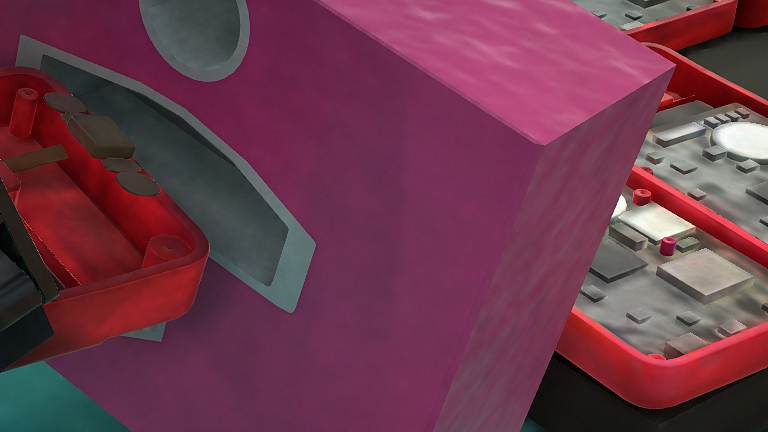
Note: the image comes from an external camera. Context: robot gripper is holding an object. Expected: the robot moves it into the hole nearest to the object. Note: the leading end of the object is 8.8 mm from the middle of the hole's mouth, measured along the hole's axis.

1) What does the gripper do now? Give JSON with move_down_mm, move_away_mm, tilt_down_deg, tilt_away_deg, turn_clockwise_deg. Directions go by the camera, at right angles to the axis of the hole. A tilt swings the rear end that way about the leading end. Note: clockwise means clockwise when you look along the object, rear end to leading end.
{"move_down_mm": -0.2, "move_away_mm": -0.4, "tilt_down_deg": 11, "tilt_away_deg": -7, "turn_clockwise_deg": 0}
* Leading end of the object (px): (124, 172)
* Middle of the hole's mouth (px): (157, 155)
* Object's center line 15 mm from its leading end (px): (55, 187)
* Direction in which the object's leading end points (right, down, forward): [0.73, -0.19, 0.65]
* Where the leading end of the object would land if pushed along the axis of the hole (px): (156, 156)
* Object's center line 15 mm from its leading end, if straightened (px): (66, 200)
